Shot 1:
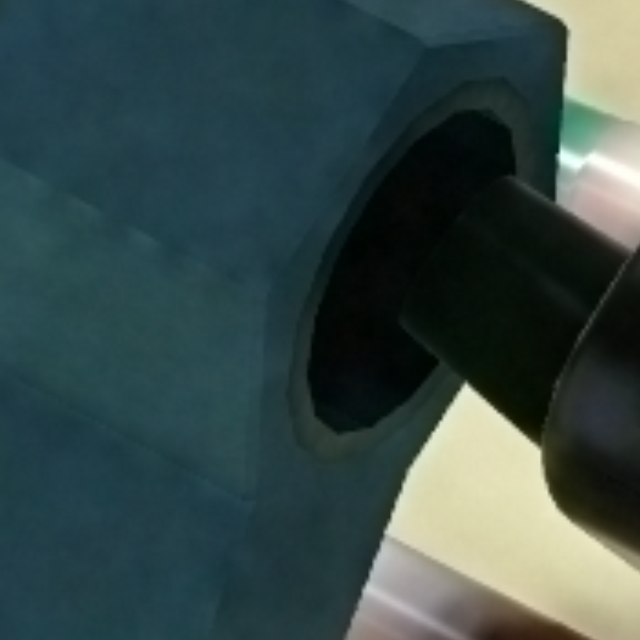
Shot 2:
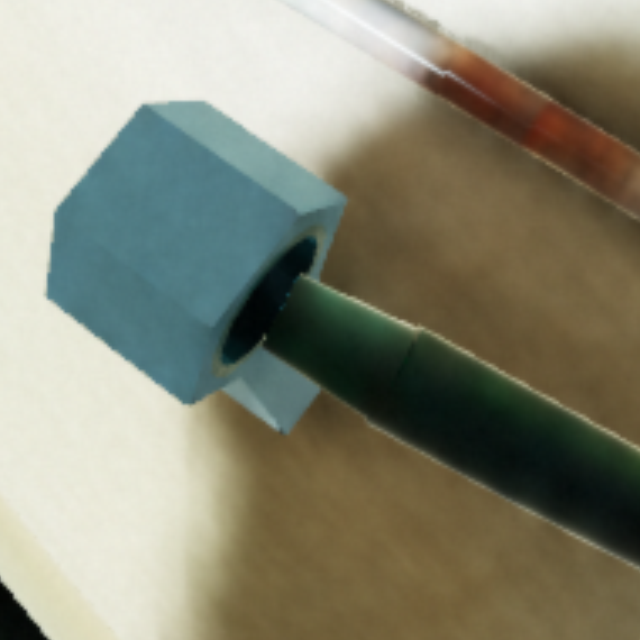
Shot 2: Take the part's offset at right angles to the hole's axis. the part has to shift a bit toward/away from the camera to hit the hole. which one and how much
away, 2.1 mm
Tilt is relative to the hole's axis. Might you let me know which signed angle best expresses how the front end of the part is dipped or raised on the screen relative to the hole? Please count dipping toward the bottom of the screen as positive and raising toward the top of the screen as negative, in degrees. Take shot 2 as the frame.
+5.6°
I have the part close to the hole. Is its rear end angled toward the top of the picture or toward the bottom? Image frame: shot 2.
Top
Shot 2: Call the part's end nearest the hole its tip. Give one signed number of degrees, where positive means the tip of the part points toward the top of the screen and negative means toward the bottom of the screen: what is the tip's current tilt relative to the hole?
-5.6
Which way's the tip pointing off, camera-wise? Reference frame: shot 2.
Toward the camera.
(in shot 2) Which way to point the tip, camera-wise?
Away from the camera.
